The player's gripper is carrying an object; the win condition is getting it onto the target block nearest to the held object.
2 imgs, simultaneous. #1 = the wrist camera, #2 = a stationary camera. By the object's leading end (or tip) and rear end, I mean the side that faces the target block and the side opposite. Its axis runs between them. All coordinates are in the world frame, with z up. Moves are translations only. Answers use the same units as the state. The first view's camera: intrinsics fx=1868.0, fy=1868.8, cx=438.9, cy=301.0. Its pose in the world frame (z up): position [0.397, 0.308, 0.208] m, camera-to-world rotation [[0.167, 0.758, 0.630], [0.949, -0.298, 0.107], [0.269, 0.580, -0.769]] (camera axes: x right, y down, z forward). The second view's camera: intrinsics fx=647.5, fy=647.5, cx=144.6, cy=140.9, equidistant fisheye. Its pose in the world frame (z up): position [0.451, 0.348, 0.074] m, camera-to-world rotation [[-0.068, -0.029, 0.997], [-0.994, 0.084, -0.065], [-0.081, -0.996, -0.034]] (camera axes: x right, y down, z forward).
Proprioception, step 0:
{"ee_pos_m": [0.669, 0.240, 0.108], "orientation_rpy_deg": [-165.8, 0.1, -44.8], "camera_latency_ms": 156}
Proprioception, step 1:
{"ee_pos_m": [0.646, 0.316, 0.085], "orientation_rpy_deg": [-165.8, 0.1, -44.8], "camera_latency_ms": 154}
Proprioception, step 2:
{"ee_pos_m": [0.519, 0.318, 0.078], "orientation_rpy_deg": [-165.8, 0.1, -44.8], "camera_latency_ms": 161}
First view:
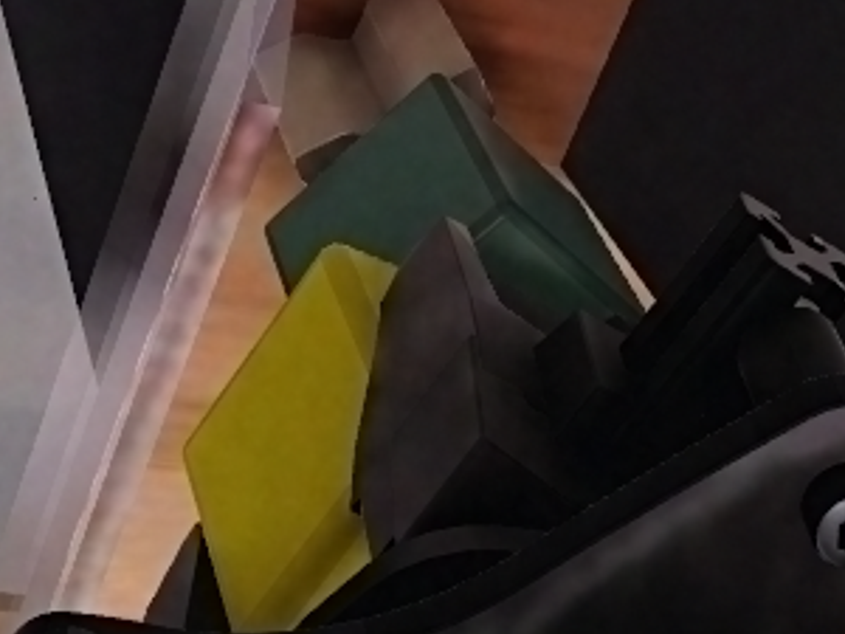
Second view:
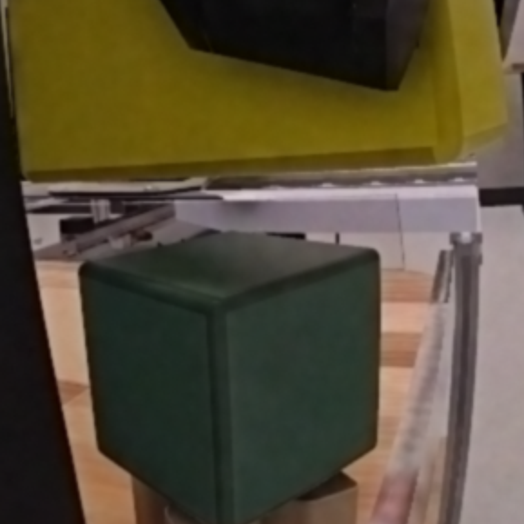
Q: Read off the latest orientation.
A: [-165.8, 0.1, -44.8]
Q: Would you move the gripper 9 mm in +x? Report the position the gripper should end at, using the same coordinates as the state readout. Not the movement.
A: [0.528, 0.318, 0.078]
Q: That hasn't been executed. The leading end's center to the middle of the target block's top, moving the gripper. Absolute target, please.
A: [0.520, 0.322, 0.066]
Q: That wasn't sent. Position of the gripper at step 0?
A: [0.669, 0.240, 0.108]
